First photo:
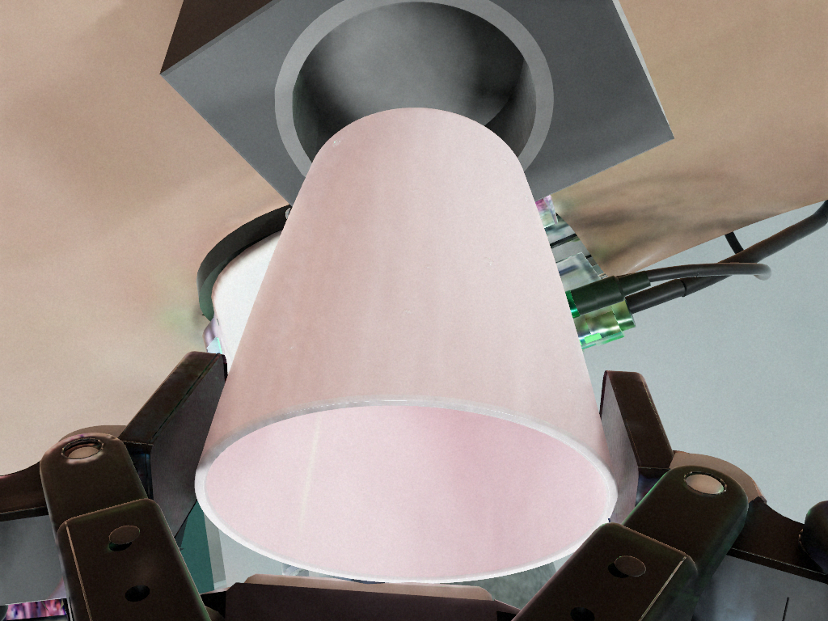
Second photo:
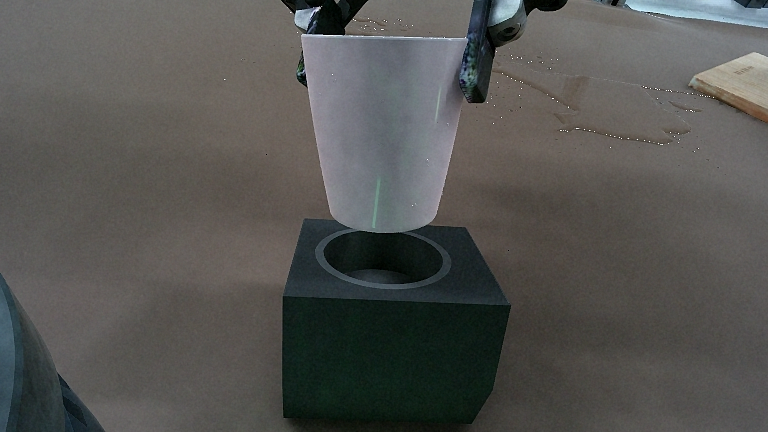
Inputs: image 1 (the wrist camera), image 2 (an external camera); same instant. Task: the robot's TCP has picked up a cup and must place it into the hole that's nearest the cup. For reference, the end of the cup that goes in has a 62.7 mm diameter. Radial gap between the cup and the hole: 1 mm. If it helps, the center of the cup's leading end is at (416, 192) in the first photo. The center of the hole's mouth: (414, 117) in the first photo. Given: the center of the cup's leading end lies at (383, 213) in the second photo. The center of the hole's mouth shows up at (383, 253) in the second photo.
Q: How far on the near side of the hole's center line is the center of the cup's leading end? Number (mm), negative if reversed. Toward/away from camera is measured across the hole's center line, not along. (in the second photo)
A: 4.0
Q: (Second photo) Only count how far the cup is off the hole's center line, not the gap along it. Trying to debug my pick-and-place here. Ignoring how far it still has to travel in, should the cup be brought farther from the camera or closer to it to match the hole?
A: Farther
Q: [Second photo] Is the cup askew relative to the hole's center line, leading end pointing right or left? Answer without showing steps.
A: right
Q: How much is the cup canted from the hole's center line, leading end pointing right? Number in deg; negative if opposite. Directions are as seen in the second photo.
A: 4
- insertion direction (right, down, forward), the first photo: [-0.03, -0.76, 0.65]
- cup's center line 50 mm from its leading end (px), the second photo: (385, 114)
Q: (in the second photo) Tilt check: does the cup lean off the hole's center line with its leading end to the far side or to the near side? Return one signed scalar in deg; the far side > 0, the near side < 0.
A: 0
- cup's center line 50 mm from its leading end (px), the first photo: (411, 356)
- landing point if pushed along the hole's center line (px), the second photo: (379, 256)
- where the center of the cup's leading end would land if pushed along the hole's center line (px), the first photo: (414, 131)
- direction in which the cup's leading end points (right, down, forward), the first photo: [0.03, -0.78, 0.62]
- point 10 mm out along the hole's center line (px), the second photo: (384, 237)
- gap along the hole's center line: 24.9 mm
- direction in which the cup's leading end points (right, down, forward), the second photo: [-0.02, 0.93, 0.37]
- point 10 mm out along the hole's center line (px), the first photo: (415, 140)
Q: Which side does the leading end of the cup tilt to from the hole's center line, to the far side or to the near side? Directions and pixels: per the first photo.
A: near side
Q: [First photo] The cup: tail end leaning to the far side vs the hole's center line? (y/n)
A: yes
